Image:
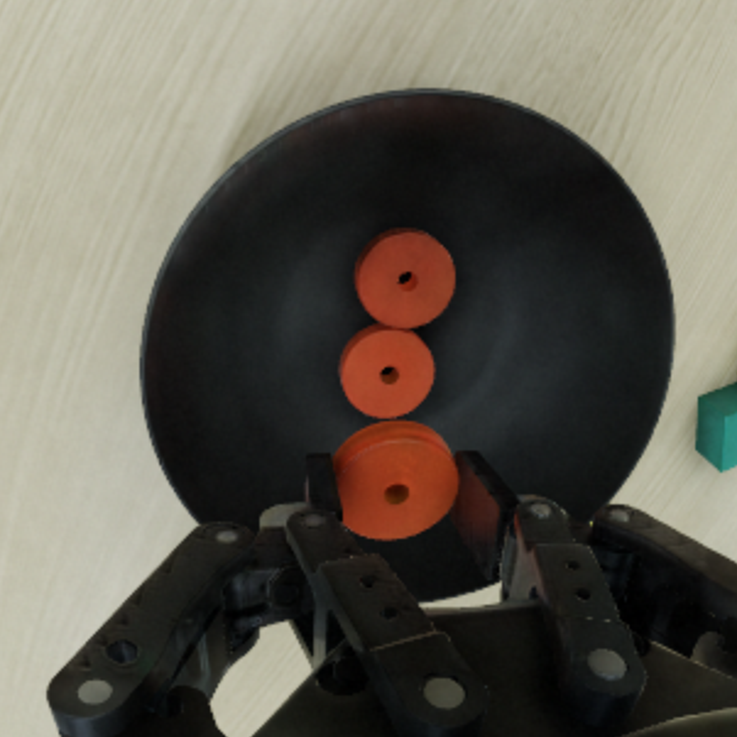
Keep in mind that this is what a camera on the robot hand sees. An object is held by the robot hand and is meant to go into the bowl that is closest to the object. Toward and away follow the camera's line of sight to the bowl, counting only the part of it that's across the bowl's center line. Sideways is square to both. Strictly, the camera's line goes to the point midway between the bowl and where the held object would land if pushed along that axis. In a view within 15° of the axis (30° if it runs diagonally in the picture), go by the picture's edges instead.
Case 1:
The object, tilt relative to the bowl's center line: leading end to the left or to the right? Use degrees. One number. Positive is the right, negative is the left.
3
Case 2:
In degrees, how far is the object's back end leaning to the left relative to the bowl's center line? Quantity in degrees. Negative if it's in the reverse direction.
3
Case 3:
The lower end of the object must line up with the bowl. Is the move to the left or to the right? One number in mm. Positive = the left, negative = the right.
-21.7
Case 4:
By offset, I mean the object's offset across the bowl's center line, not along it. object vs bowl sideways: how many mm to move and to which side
21.7 mm, right
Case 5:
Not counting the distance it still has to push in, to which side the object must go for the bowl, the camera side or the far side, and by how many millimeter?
To the camera side, 13.4 mm.
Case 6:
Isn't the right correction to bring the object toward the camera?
Yes
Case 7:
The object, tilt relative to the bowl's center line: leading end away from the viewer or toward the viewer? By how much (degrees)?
Toward, 5 degrees
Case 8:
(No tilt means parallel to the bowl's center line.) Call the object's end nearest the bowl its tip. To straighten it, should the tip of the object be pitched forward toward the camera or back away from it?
The tip should be pitched back away from the camera.
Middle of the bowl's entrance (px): (435, 392)
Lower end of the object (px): (390, 471)
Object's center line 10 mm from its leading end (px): (396, 493)
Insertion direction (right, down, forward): [-0.06, -0.44, 0.90]
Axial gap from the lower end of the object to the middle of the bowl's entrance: 7.9 mm
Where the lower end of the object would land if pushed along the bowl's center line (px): (385, 458)
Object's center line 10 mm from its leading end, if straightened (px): (396, 490)
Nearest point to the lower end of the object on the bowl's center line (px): (442, 403)
